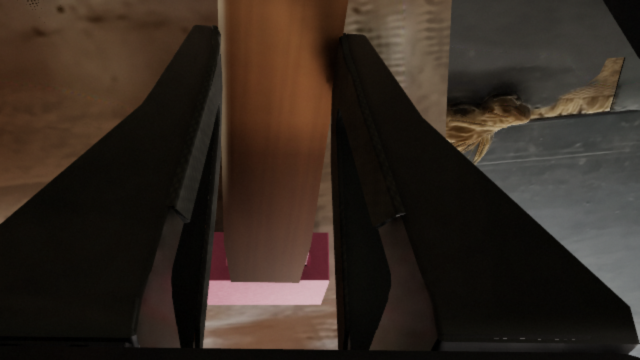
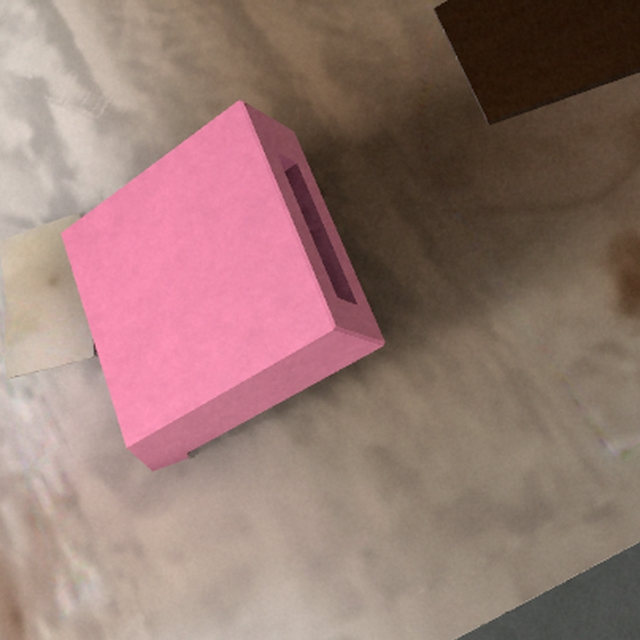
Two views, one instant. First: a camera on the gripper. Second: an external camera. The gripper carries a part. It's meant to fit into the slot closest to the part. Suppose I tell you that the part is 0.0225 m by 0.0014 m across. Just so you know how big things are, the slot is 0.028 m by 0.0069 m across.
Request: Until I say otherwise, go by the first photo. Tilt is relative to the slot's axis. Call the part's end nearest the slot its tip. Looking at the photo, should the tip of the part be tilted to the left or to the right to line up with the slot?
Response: To the right.
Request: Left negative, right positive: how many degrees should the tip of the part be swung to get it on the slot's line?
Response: 2°
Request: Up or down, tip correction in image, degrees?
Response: Up 17°
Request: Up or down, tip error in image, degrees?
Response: Down 17°
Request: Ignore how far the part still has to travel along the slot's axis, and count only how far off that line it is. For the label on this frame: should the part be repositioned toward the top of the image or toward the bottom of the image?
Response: Top
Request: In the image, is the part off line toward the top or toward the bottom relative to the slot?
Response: Toward the bottom
